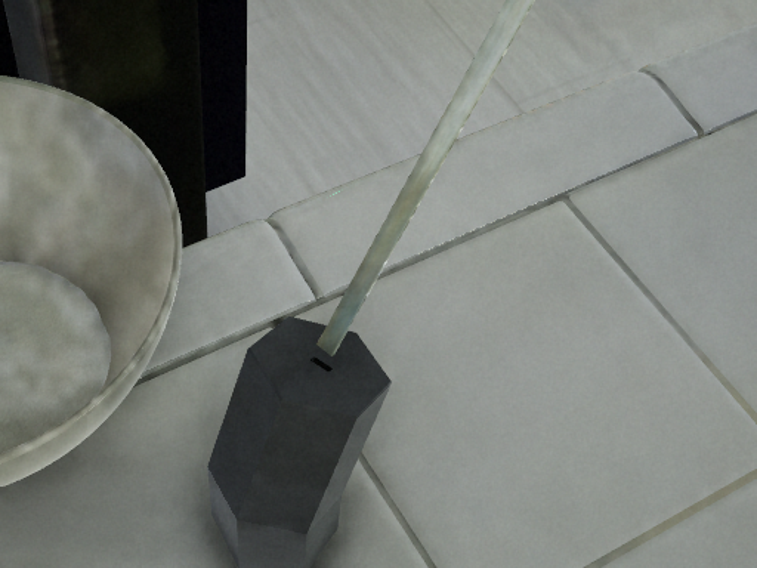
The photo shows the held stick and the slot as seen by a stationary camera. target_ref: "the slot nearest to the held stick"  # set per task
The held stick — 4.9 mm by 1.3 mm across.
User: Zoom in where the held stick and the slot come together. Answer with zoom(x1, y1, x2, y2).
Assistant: zoom(260, 250, 410, 400)
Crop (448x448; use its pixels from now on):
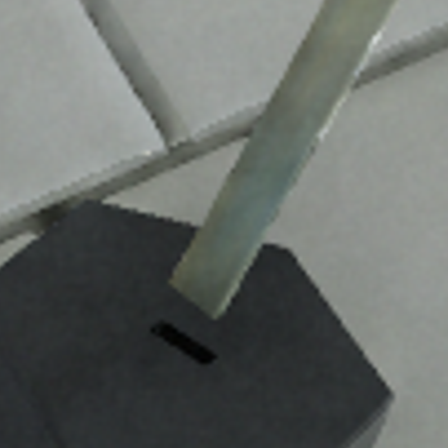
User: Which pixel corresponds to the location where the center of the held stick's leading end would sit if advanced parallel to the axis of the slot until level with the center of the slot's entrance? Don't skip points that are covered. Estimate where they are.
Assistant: (183, 328)
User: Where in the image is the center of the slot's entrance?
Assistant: (183, 343)
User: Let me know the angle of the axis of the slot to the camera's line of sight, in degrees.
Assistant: 51.0°
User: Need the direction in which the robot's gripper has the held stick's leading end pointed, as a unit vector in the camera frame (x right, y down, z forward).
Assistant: [-0.40, 0.70, 0.59]
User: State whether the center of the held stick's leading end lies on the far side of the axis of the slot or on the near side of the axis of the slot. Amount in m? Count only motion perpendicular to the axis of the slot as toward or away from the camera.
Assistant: Far side, 0.002 m
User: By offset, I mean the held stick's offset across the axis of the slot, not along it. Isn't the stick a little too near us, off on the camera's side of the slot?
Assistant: No
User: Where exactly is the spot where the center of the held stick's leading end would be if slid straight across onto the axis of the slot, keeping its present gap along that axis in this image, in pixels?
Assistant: (195, 312)
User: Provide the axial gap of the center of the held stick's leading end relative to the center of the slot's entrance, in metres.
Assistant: 0.003 m
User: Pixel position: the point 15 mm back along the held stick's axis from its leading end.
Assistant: (268, 168)
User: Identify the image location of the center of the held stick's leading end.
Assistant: (195, 298)
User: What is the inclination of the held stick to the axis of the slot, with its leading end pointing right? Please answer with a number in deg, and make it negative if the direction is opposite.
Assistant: -5.9
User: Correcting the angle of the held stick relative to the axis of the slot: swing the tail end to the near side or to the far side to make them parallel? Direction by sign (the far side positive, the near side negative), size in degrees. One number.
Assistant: +2.2
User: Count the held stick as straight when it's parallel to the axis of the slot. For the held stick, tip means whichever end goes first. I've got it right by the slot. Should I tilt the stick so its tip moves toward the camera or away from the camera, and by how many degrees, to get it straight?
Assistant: Tip toward the camera, 2.2°
